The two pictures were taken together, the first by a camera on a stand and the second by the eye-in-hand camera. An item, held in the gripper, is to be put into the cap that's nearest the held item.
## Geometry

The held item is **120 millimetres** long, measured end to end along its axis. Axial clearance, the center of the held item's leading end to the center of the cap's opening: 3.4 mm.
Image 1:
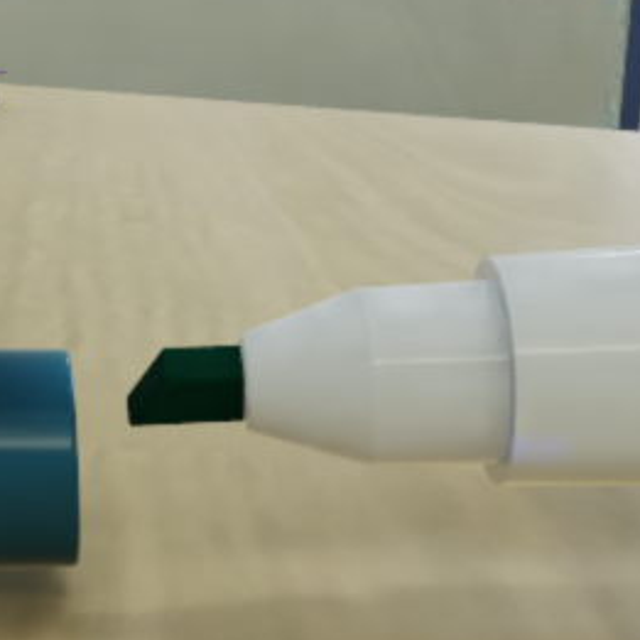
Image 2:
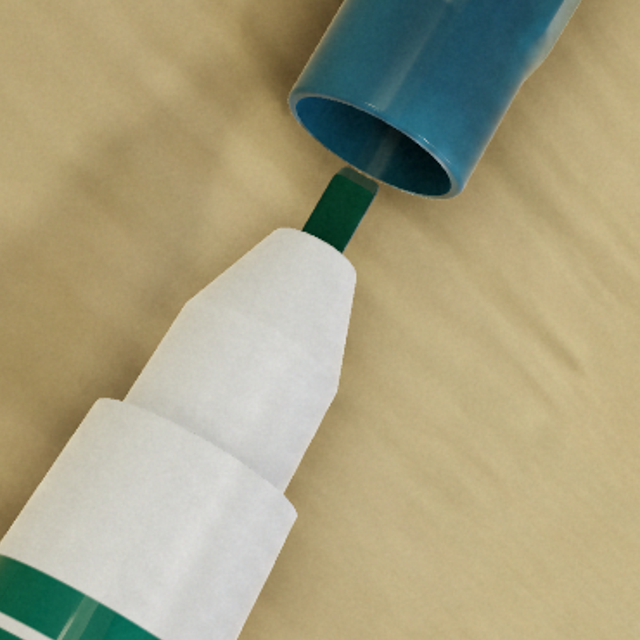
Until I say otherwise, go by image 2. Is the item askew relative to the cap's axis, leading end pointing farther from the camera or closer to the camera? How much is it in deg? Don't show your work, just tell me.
Farther, 4 degrees

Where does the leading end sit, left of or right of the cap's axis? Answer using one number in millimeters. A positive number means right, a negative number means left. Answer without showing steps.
0.3

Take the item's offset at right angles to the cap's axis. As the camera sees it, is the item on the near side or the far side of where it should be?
the near side

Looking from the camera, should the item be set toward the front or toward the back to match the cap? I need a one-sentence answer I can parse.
It should be set toward the back.
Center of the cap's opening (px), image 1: [73, 458]
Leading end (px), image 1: [126, 397]
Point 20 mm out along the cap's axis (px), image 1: [364, 454]
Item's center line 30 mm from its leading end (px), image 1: [564, 378]
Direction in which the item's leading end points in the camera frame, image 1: [-0.96, 0.08, -0.26]
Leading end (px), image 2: [365, 168]
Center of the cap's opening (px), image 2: [373, 147]
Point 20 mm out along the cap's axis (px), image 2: [240, 379]
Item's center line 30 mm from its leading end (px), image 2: [154, 531]
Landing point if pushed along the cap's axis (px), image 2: [388, 128]
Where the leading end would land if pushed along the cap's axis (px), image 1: [73, 397]

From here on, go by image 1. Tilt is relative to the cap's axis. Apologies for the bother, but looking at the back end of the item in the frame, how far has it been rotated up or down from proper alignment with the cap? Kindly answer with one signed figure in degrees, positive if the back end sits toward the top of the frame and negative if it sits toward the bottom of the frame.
+2°

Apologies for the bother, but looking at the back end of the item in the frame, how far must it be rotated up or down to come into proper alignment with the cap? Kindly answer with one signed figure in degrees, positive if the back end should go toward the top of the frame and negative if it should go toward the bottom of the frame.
-2°
